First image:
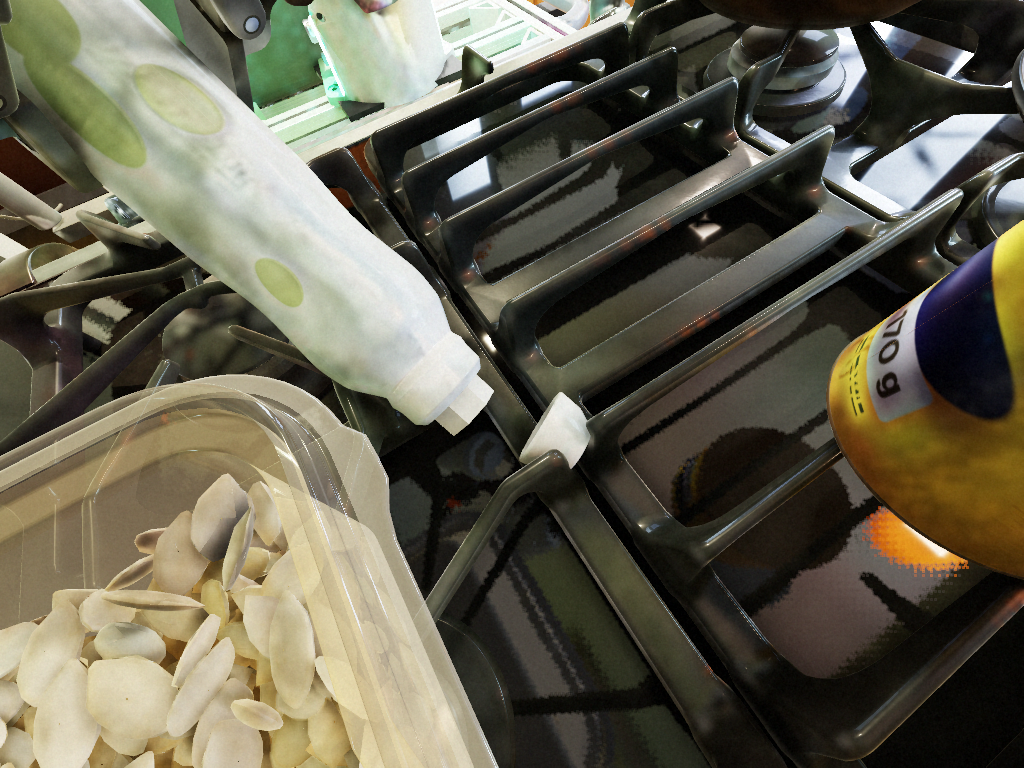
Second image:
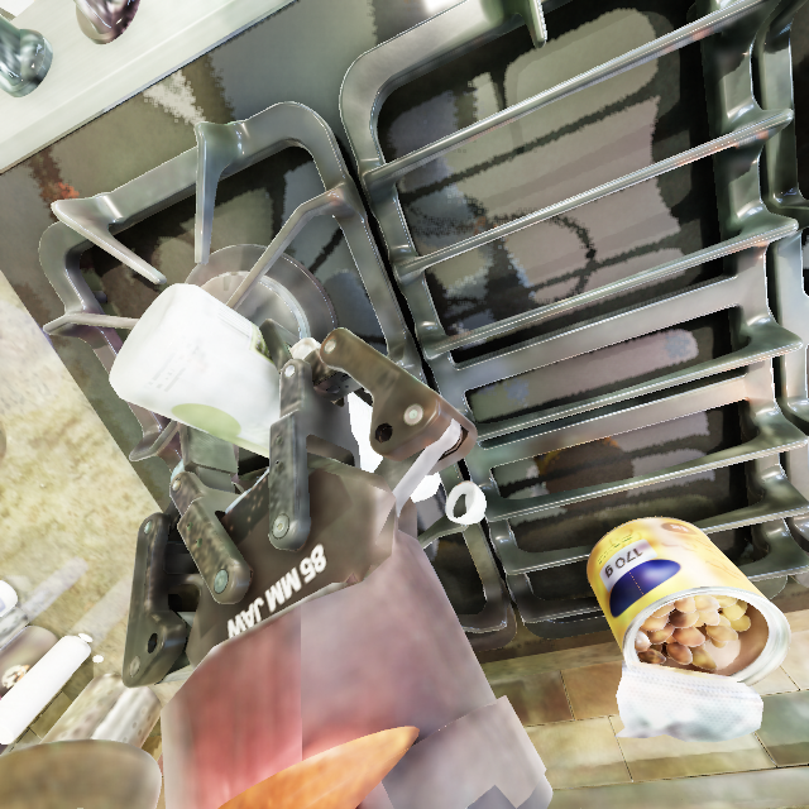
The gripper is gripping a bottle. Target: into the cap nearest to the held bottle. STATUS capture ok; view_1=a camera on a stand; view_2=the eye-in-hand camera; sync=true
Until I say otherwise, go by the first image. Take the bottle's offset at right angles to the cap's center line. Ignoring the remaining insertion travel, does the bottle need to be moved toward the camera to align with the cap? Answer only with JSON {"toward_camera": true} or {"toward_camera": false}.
{"toward_camera": true}

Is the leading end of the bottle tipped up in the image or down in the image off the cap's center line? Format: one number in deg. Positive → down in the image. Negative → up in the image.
11

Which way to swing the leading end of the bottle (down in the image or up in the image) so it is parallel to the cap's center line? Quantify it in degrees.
11° up

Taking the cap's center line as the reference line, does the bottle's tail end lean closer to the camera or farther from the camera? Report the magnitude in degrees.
16° closer
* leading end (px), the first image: (472, 412)
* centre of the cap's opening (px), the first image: (538, 425)
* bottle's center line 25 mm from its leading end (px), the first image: (427, 371)
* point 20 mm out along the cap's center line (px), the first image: (496, 399)
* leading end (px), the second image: (425, 482)
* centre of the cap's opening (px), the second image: (460, 500)
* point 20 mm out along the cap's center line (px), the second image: (441, 488)
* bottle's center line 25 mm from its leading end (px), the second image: (405, 471)
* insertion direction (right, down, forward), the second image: [0.75, 0.53, 0.40]
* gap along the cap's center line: 26.2 mm
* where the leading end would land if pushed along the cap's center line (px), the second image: (450, 497)
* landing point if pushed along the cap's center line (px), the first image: (525, 445)
